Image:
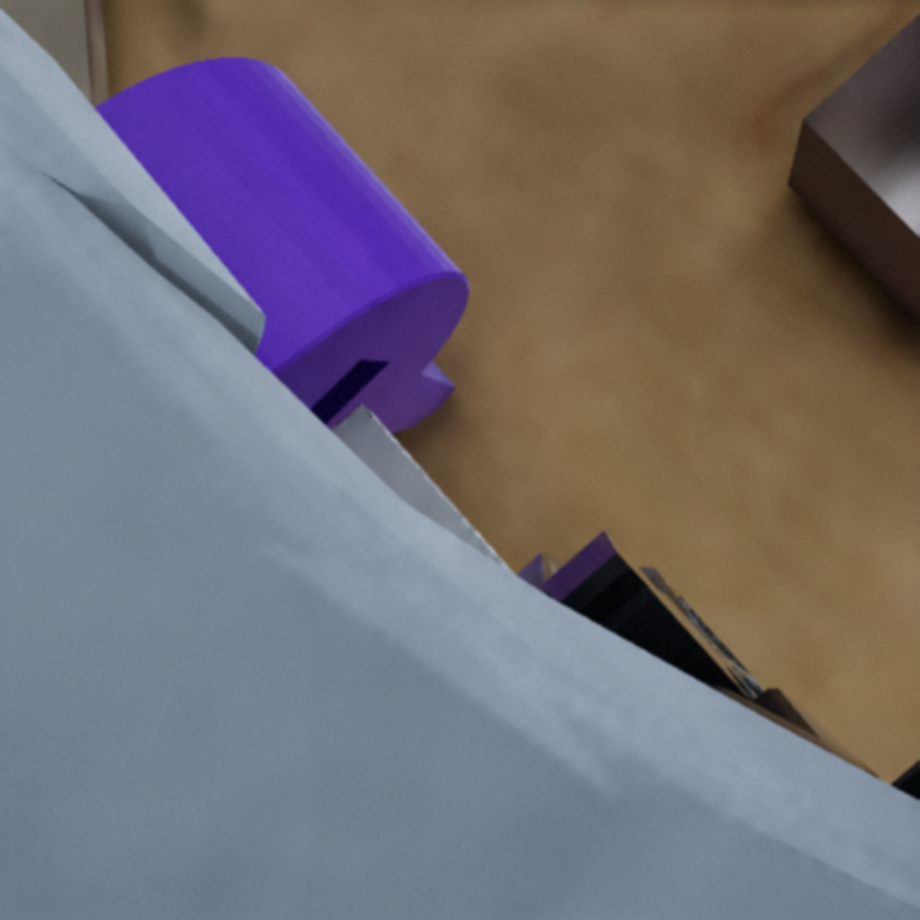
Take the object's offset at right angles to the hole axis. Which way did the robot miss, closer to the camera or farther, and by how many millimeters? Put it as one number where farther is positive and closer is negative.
-3 mm
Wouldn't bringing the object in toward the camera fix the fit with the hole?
No
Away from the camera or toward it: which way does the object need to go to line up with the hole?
away
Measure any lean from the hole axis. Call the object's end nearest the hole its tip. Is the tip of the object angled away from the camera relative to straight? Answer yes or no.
yes
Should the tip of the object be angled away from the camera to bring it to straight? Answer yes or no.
no
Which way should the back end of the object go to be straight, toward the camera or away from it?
Away from the camera, by 4°.
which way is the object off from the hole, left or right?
left
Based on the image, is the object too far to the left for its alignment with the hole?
Yes
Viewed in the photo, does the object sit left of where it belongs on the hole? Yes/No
Yes
